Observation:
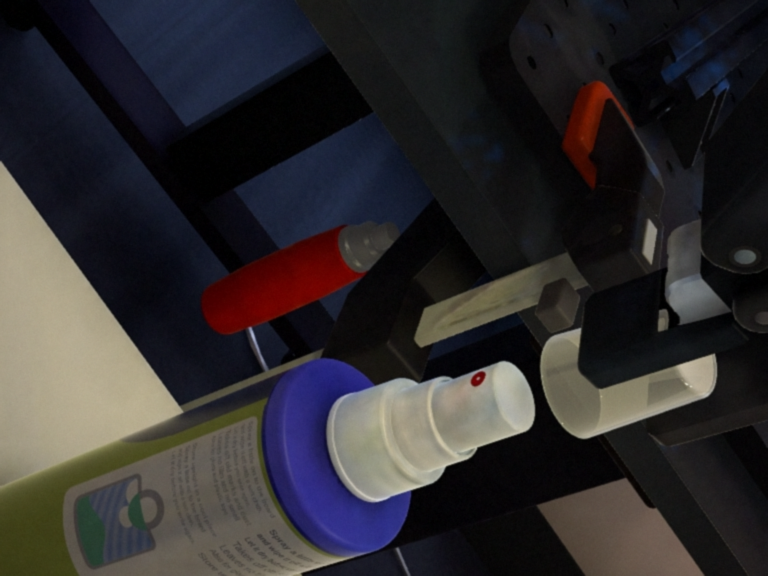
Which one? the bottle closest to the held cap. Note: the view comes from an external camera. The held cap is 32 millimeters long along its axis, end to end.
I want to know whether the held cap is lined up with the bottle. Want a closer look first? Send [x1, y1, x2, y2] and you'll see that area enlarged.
[430, 280, 630, 480]
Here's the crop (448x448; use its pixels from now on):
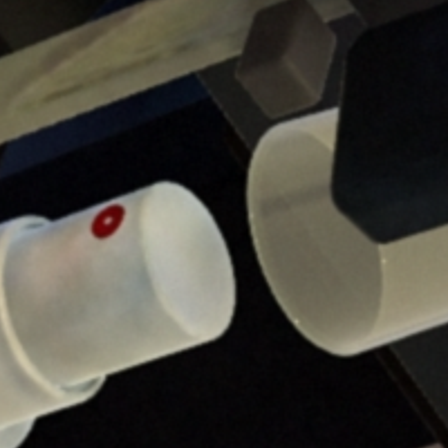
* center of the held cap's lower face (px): [317, 238]
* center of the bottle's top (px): [191, 258]
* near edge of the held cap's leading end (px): [257, 259]
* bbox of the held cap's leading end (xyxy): [246, 123, 385, 355]
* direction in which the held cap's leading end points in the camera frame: [-0.75, 0.30, 0.59]
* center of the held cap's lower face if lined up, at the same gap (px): [311, 217]
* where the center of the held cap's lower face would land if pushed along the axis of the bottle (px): [197, 279]
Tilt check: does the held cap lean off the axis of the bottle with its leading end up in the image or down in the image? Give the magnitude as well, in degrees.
up, 1°
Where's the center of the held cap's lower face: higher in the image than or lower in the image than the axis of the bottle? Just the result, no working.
lower
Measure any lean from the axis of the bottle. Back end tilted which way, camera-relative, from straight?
Toward the camera.
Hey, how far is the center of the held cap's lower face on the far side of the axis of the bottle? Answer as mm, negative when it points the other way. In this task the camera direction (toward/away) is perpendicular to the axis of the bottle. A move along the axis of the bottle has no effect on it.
-0.3
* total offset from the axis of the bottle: 2.2 mm
